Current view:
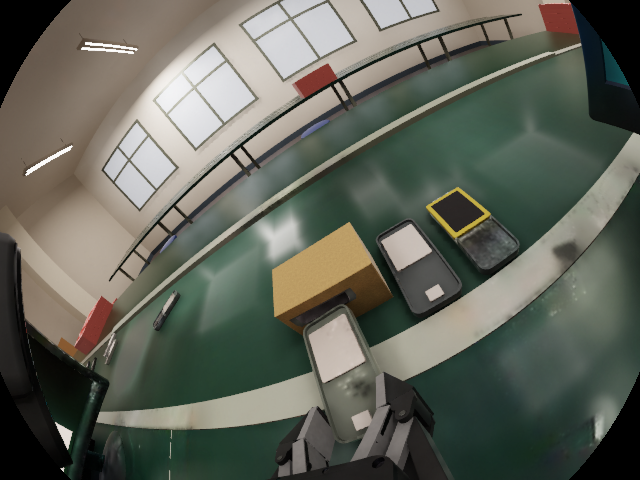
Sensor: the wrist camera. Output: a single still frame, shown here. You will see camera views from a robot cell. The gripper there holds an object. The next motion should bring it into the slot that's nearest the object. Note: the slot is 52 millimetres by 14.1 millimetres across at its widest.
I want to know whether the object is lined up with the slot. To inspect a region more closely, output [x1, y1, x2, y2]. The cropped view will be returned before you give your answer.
[250, 240, 470, 460]
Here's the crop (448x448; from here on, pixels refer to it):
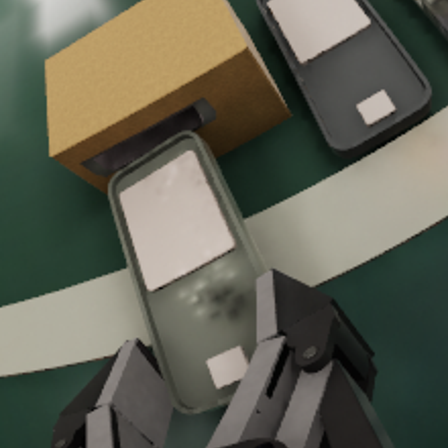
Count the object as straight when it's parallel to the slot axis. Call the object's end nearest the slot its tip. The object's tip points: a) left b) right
a
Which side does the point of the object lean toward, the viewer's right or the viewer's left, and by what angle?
The viewer's left, 4.9°
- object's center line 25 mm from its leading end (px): (169, 201)
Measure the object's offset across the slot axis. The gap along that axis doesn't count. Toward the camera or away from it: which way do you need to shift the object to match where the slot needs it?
Toward
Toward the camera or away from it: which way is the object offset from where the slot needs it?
Away
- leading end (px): (153, 157)
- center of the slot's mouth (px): (149, 141)
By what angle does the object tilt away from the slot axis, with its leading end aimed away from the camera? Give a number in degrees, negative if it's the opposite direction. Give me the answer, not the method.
+0.7
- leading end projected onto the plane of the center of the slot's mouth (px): (153, 155)
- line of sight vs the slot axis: 52.6°
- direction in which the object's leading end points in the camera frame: [-0.26, -0.53, 0.81]
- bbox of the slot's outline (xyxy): [94, 105, 203, 169]
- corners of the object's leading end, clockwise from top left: (111, 175), (184, 128), (196, 138), (125, 184)
